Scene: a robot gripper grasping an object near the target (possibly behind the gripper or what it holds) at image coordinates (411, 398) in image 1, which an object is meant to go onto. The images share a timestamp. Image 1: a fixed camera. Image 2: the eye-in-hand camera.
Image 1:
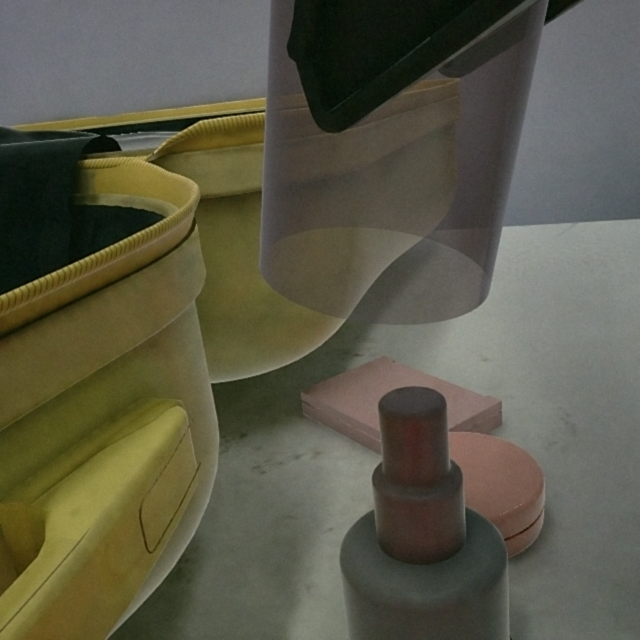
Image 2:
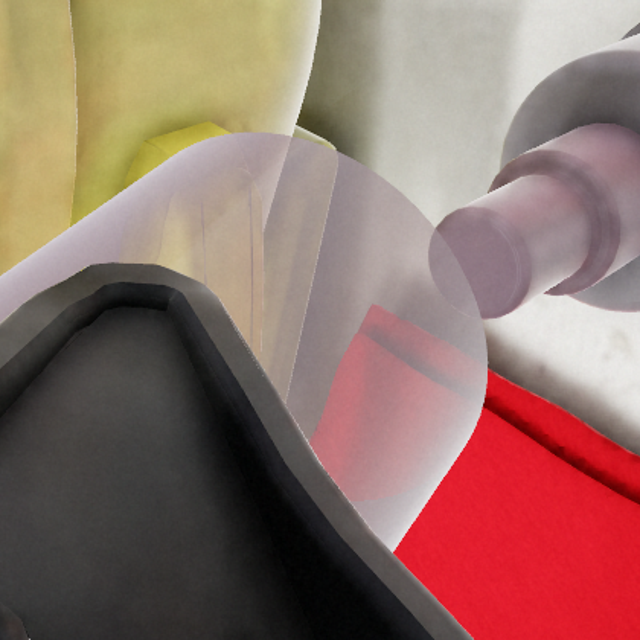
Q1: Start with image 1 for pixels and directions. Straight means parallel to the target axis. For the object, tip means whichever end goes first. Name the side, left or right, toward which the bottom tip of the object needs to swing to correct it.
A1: right
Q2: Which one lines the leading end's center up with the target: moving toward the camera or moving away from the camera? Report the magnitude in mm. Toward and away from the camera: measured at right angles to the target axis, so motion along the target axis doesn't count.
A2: toward, 0.5 mm
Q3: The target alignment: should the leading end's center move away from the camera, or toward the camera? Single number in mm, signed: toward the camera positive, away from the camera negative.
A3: 0.5
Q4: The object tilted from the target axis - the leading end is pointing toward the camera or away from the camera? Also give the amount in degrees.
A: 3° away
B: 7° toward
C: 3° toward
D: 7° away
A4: D
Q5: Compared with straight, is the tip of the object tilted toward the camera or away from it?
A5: The tip is tilted 7° away from the camera.
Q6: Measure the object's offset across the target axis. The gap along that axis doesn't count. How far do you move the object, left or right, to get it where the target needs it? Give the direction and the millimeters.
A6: 6.2 mm right
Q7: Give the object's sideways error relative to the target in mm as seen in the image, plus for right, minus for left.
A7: -6.2 mm
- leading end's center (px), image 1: (374, 269)
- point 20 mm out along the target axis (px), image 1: (406, 318)
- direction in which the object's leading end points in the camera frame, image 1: [-0.07, 0.88, 0.47]
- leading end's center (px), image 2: (289, 331)
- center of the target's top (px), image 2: (473, 266)
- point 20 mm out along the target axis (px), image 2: (388, 314)
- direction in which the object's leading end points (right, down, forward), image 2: [0.50, -0.54, 0.68]
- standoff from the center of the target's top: 31.6 mm
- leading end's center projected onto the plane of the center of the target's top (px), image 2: (434, 255)
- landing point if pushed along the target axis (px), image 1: (384, 399)
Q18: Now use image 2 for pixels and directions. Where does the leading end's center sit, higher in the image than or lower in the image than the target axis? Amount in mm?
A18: higher, 3.9 mm
